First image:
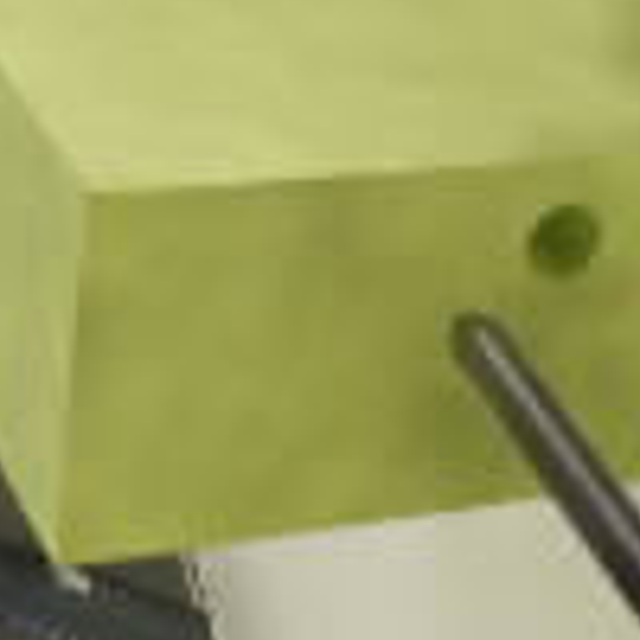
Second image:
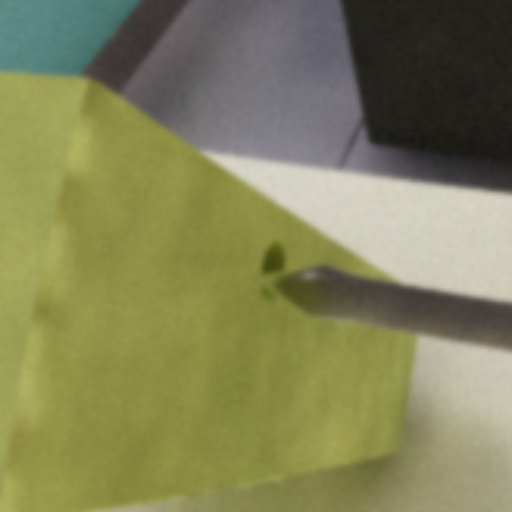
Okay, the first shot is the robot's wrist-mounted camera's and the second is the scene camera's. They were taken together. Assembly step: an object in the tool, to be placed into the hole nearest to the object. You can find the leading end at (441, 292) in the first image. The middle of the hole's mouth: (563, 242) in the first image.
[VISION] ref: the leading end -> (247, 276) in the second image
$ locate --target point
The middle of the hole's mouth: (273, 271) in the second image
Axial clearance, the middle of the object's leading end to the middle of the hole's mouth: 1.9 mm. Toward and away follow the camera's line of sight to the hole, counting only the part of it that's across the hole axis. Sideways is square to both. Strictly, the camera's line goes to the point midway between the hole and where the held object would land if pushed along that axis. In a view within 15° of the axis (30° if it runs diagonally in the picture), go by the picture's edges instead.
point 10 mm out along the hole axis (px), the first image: (637, 312)
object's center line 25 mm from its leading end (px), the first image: (604, 516)
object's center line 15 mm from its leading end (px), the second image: (414, 310)
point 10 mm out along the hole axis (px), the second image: (371, 286)
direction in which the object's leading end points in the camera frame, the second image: [-0.94, -0.11, 0.34]
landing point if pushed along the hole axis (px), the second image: (227, 273)
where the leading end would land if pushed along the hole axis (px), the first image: (428, 278)
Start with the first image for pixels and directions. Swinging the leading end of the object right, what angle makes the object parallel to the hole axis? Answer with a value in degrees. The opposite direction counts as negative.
-4
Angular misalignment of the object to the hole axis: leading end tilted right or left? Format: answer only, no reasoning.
right
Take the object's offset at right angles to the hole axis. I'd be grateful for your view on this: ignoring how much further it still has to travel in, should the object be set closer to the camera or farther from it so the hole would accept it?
farther
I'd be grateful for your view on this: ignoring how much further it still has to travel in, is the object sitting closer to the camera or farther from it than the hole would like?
closer
